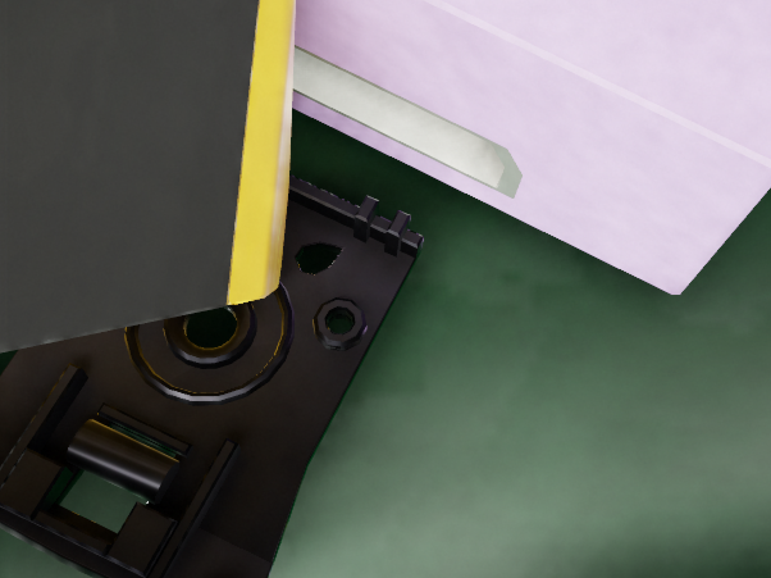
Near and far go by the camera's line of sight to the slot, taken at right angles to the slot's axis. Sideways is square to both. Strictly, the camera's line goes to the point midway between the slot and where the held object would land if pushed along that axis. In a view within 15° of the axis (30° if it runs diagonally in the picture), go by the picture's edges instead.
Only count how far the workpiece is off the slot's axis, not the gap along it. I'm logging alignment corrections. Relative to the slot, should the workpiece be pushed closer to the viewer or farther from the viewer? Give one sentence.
It should be pushed closer to the viewer.
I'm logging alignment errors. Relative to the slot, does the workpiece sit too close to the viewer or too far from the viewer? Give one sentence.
It sits too far from the viewer.
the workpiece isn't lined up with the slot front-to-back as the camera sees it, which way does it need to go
forward, toward the camera
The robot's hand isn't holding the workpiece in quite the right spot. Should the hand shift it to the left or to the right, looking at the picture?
It should shift it to the right.
